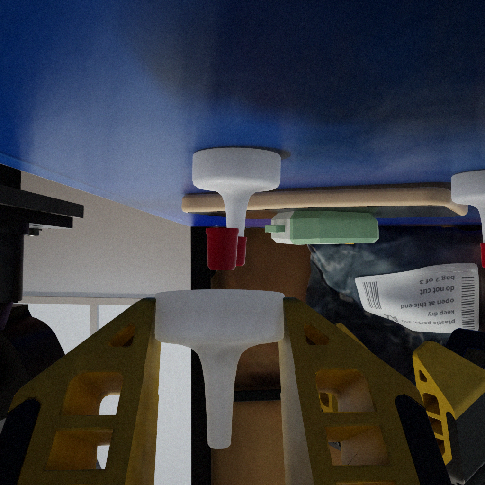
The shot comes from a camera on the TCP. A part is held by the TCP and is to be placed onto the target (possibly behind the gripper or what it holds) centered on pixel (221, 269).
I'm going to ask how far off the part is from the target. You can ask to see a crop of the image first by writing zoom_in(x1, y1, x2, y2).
zoom_in(110, 250, 290, 430)
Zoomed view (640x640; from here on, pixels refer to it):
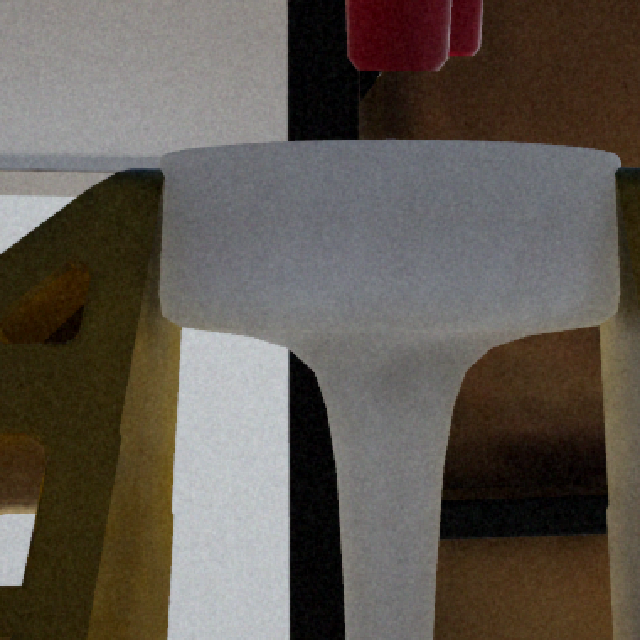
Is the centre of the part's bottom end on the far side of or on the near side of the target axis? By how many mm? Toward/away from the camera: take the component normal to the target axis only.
Unclear from this view: somewhere between 9.0 mm to the near side and 10.0 mm to the far side. A closer look or another angle would help.
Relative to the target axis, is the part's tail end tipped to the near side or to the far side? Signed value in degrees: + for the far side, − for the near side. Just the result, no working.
-8
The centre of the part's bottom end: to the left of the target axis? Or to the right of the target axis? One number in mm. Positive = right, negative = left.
-0.4
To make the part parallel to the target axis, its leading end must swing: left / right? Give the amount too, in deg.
Right, 1°
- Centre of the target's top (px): x=397, y=70
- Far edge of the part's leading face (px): x=391, y=174
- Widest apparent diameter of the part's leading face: 460 px
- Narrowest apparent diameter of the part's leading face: 36 px
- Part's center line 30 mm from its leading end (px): x=389, y=605
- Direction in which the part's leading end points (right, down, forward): [0.00, -0.99, 0.17]
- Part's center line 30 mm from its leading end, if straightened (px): x=384, y=590
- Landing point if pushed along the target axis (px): x=392, y=71
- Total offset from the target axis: 2.2 mm
